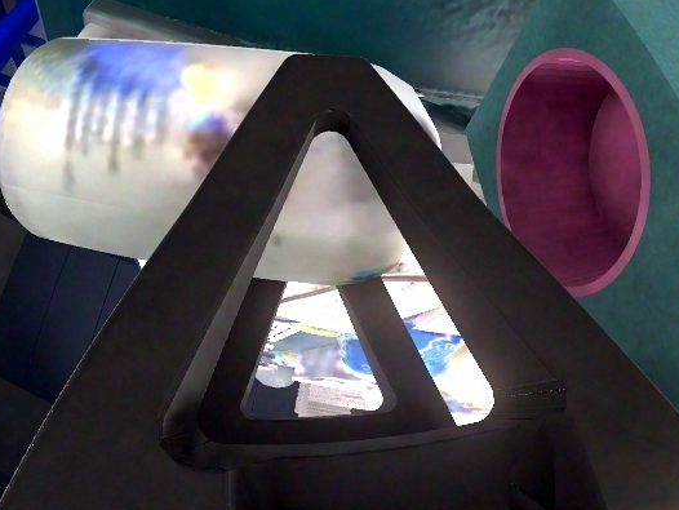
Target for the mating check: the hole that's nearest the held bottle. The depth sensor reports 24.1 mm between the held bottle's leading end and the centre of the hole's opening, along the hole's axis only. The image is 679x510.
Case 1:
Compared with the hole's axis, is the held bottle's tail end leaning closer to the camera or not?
no

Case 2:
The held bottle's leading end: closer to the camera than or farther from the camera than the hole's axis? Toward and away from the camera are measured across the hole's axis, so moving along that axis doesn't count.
farther

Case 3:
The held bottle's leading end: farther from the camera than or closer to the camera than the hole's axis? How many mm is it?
farther, 5.3 mm

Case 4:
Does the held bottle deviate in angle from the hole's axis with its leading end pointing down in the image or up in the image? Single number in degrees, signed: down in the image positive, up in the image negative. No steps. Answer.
9

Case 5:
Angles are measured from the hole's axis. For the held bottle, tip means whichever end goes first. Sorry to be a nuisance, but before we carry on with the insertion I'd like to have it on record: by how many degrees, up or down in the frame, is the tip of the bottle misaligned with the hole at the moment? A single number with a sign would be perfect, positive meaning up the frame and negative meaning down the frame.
-9°

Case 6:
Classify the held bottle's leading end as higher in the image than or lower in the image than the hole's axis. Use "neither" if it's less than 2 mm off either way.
neither
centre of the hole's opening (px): (556, 173)
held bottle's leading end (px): (455, 183)
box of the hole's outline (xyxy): [500, 58, 641, 287]
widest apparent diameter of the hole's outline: 229 px
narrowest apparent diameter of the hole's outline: 140 px
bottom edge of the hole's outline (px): (560, 285)
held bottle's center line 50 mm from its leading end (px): (224, 159)
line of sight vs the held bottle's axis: 72°
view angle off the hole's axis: 52°
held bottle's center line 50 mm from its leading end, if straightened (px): (219, 195)
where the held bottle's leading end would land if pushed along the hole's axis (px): (543, 176)
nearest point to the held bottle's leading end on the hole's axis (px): (465, 180)
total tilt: 10°
